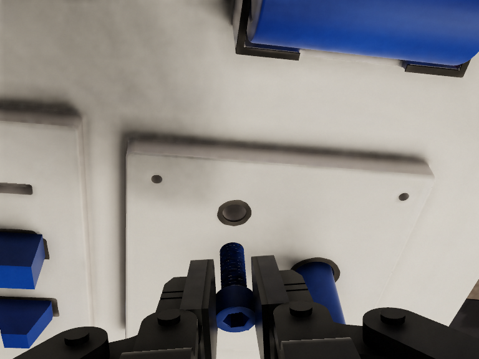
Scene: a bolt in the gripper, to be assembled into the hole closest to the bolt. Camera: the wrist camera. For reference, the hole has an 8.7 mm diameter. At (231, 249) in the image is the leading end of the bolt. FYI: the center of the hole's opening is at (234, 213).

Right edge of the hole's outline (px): (246, 212)
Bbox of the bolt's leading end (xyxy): [219, 241, 243, 258]
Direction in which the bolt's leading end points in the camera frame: [-0.06, -0.62, 0.78]
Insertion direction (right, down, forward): [-0.06, -0.62, 0.78]
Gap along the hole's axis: 19.9 mm
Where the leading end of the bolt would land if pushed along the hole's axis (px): (229, 210)
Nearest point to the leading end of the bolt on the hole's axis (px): (237, 252)
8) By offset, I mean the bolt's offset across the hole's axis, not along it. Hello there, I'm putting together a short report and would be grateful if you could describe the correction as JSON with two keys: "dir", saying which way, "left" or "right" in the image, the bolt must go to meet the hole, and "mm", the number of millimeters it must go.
{"dir": "right", "mm": 1.8}
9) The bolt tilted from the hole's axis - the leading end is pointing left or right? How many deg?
0 deg
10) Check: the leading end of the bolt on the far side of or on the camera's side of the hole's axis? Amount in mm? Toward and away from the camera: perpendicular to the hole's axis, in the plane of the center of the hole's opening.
Camera's side, 1.6 mm
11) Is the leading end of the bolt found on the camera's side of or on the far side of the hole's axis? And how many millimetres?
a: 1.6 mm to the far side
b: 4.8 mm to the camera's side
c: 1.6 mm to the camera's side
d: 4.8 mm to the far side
c
